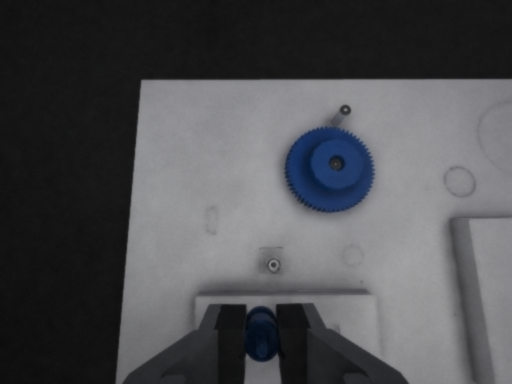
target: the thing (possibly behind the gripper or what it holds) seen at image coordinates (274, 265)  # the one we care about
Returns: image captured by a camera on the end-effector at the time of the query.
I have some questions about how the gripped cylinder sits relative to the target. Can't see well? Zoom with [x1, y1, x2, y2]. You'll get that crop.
[150, 214, 320, 384]
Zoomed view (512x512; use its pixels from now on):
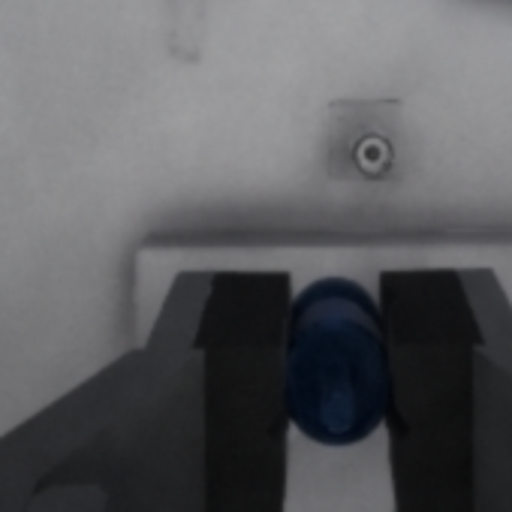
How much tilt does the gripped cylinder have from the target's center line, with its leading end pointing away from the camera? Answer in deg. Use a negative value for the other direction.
6
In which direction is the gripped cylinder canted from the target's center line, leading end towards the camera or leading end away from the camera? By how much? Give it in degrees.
6 degrees away
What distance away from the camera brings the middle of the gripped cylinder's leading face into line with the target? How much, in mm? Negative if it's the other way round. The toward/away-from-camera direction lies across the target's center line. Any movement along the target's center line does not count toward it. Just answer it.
-14.4
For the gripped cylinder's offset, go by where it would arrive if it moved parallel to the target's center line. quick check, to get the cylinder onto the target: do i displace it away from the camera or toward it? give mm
toward the camera, 14.4 mm
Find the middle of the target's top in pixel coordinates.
(373, 155)
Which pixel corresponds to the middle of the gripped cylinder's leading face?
(334, 331)
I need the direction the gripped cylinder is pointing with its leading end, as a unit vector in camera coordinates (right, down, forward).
[0.01, 0.24, 0.97]
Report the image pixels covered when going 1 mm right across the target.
4.9
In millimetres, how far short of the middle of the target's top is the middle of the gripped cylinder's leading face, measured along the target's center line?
Can't tell exactly when looking along the axis: probably 26 to 41 mm. A look from the side would settle it.
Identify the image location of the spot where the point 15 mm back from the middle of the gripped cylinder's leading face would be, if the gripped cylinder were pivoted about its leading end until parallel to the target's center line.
(338, 394)
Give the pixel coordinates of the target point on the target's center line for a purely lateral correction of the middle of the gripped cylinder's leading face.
(397, 206)
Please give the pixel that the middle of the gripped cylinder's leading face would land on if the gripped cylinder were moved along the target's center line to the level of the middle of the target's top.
(328, 243)
